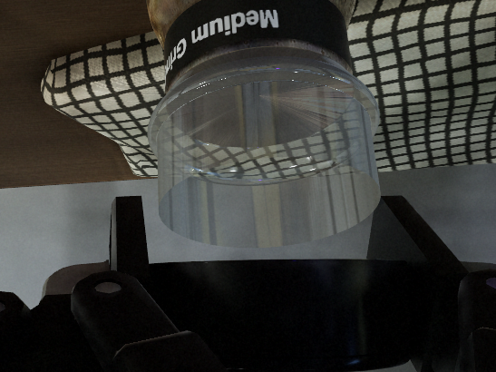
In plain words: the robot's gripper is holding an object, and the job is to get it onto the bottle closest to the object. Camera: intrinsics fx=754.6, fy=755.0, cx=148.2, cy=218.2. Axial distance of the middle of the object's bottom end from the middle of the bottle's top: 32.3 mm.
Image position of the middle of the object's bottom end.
[271, 263]
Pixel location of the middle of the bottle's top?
[261, 139]
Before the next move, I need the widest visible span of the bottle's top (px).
234 px
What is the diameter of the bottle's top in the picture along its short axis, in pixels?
112 px
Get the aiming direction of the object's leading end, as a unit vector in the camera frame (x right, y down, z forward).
[-0.01, -1.00, 0.09]
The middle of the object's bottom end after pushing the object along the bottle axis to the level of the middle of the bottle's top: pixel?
[260, 124]
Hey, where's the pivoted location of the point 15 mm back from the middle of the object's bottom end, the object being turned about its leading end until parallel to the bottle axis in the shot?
[277, 336]
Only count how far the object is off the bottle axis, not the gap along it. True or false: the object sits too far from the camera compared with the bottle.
False
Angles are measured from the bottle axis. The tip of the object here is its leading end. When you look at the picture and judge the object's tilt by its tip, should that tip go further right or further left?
The tip should go further left.
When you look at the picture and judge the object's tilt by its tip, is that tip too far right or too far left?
The tip is too far right.
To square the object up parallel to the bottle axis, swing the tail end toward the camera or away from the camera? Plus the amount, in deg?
toward, 18 degrees
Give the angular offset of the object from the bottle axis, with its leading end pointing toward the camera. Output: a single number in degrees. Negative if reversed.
18
